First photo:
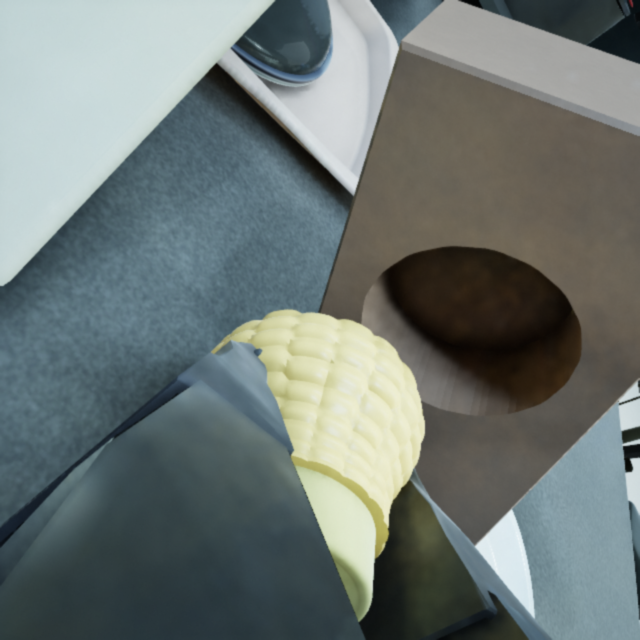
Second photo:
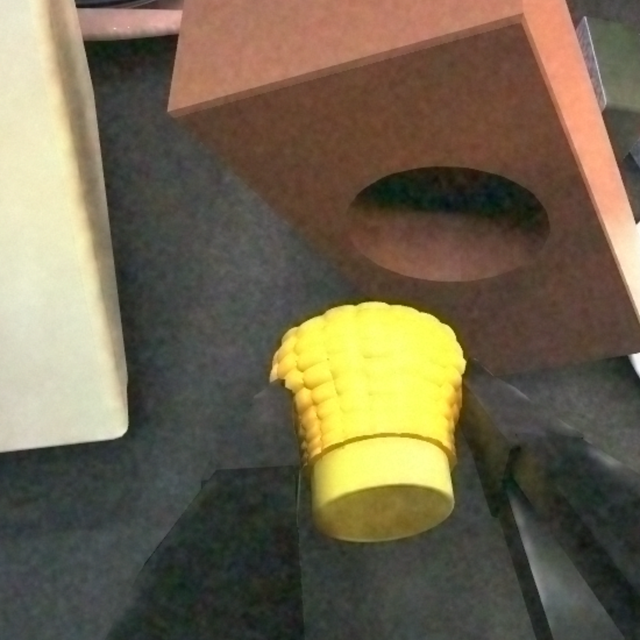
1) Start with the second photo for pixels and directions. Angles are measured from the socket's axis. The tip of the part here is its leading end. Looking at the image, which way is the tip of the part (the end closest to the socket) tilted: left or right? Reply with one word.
left
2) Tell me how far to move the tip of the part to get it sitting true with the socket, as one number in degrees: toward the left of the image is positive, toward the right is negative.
-7°
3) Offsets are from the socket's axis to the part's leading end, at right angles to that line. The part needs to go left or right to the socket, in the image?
Right
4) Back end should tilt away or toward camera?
away
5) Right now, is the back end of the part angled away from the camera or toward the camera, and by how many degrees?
Toward the camera, 12 degrees
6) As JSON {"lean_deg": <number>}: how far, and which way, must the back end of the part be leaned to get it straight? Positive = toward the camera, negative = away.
{"lean_deg": -12}
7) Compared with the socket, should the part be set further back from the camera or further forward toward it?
Further forward
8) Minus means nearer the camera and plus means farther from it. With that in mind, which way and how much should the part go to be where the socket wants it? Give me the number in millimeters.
-17 mm
